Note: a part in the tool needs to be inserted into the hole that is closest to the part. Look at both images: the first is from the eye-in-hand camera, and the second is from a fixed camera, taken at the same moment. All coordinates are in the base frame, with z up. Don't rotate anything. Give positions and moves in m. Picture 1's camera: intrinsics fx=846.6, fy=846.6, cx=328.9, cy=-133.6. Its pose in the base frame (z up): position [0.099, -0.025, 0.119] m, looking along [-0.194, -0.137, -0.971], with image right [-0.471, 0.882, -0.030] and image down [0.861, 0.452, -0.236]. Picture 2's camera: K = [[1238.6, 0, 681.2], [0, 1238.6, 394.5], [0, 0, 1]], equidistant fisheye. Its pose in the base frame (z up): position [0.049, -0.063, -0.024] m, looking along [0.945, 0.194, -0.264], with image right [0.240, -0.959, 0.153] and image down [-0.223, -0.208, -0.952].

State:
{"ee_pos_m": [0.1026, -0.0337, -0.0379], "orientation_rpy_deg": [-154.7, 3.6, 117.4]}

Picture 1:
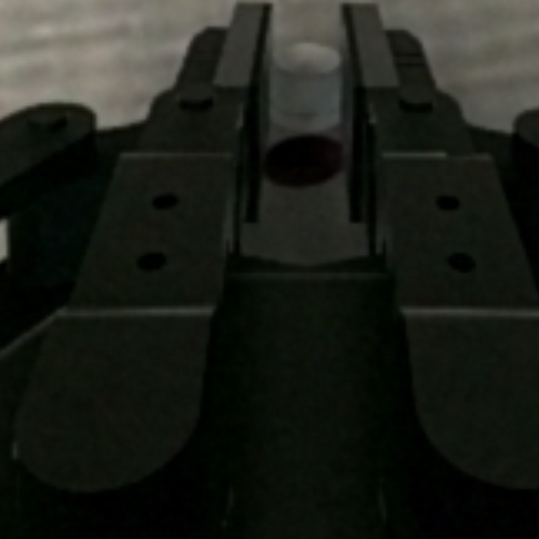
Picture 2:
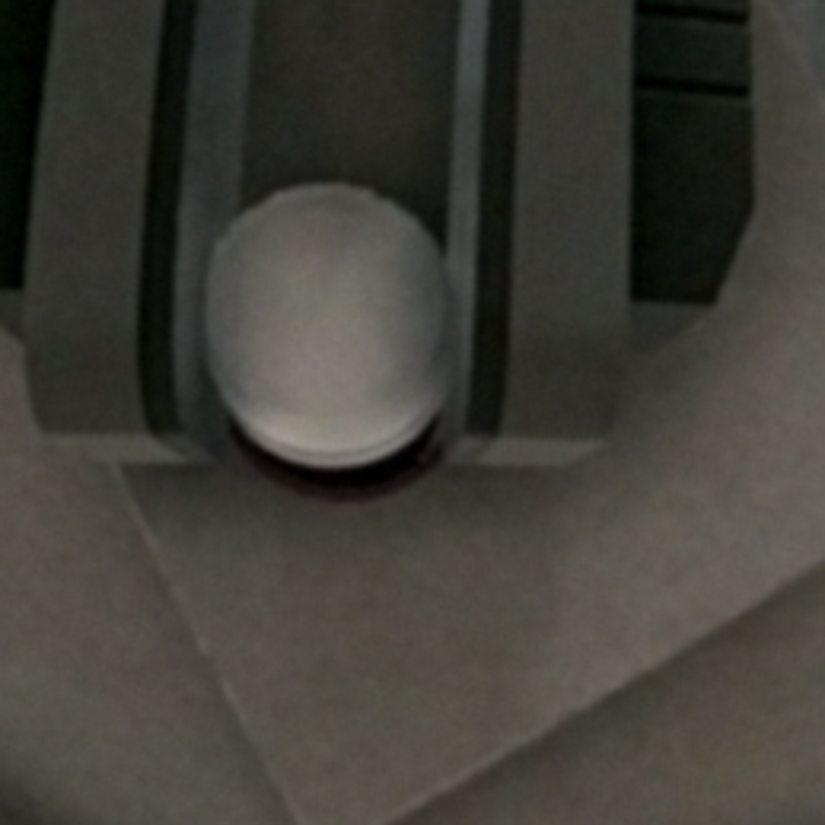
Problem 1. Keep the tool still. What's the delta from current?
[0.0000, 0.0000, 0.0000]
